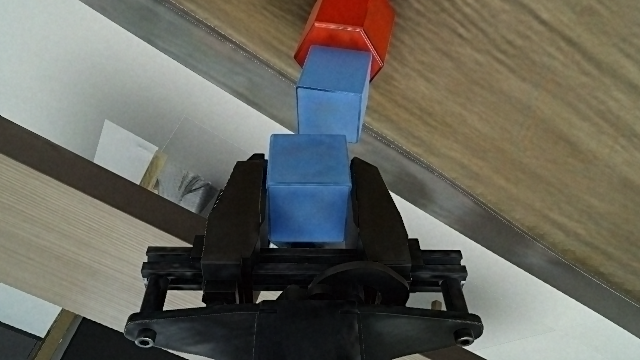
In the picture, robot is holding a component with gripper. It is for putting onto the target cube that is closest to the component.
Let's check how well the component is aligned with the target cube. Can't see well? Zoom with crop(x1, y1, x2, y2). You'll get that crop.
crop(170, 20, 410, 260)
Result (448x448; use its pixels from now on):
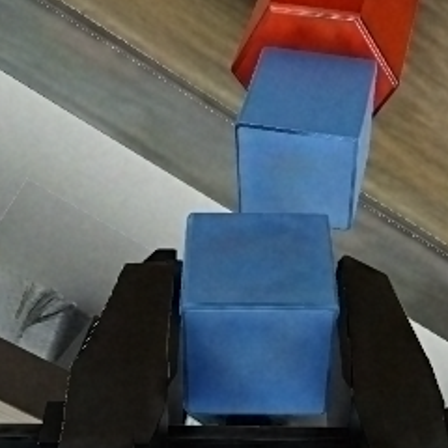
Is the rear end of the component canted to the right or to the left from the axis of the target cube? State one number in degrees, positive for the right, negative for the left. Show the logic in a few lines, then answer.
Leading end at (256, 268)
20 mm back along its center line: (257, 331)
If it were straight, that would be at (234, 341)
The difference has a component of 19.3 px to the right
At about 4.97 px/mm, that's 19.3 / 4.97 = 3.9 mm
Its rear end leans asin(3.9 / 20) = 11° that way, so its leading end points to the left
Answer: 11
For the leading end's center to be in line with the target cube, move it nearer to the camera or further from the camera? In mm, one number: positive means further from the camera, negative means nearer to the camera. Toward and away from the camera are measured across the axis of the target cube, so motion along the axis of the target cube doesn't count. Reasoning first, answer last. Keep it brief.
Leading end at (256, 268), target cube at (294, 180)
Gap along the axis ≈ 26.6 mm
Pushed straight on, it lands at (282, 183)
Its miss has a component of 7.1 px further from the camera
Scale that way ≈ 3.05 px/mm
Offset = 7.1 / 3.05 = 2.3 mm
Answer: -2.3
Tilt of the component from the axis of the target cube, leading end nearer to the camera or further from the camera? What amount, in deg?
further, 13°
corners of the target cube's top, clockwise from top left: (232, 121), (359, 139), (351, 234), (237, 216)
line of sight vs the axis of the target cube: 45°
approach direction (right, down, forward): [0.21, -0.76, 0.61]
